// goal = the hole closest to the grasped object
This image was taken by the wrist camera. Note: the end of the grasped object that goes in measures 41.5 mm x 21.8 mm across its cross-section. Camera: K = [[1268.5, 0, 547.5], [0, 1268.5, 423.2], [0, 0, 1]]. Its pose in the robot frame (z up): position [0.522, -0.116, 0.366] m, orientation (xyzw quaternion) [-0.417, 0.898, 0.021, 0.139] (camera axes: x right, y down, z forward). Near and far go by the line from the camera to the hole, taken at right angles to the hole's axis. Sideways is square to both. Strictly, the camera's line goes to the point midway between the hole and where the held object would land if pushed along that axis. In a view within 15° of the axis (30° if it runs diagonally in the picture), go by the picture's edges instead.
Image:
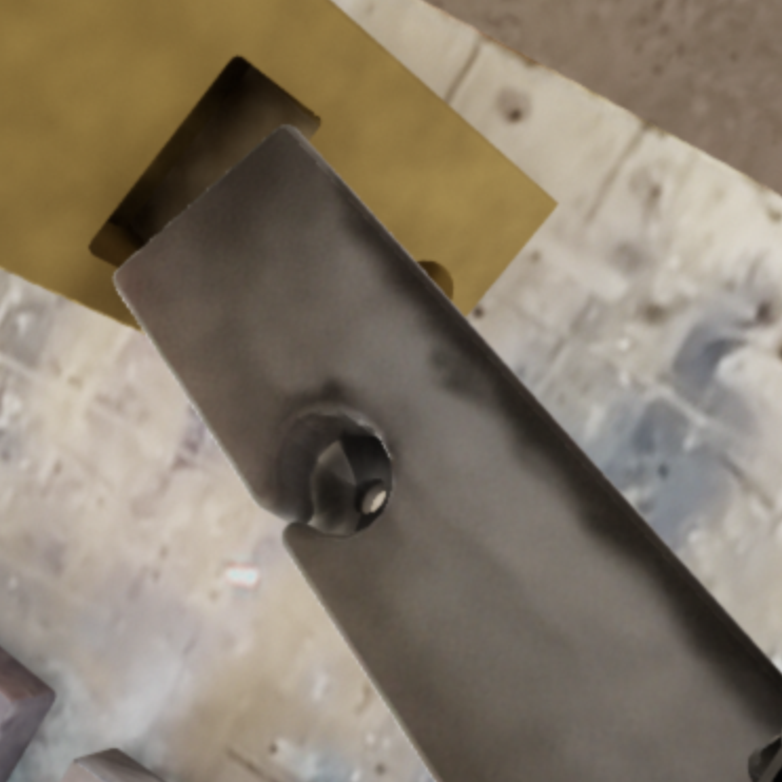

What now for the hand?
Swing the grasped object's rear end 3.3° right and 2.3° toward the camera, pivoting on its leading end. Roll it 8.6° counterclockwise, as seen from its rear end. Move the grasped object 2.9 mm right. Then guide it straight in.

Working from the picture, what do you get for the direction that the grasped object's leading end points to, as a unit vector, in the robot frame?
[0.95, 0.08, -0.29]

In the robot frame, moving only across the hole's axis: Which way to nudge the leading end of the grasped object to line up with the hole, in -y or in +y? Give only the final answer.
-y

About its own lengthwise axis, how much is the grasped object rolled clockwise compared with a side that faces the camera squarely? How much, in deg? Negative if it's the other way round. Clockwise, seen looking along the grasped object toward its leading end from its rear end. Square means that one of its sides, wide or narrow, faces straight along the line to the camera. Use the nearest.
-8.4

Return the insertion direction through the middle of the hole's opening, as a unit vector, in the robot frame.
[0.94, 0.15, -0.32]
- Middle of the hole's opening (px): [208, 183]
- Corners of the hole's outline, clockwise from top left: [236, 52], [325, 120], [183, 300], [83, 251]
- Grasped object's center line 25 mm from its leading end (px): [292, 312]
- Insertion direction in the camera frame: [-0.60, -0.59, 0.54]
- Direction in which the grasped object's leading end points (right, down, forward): [-0.57, -0.64, 0.51]
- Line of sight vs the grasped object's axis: 43.5°
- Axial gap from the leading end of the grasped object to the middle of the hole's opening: 11.6 mm
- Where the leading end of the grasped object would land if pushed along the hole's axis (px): [197, 195]
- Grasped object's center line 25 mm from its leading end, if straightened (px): [296, 303]
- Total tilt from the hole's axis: 4.1°
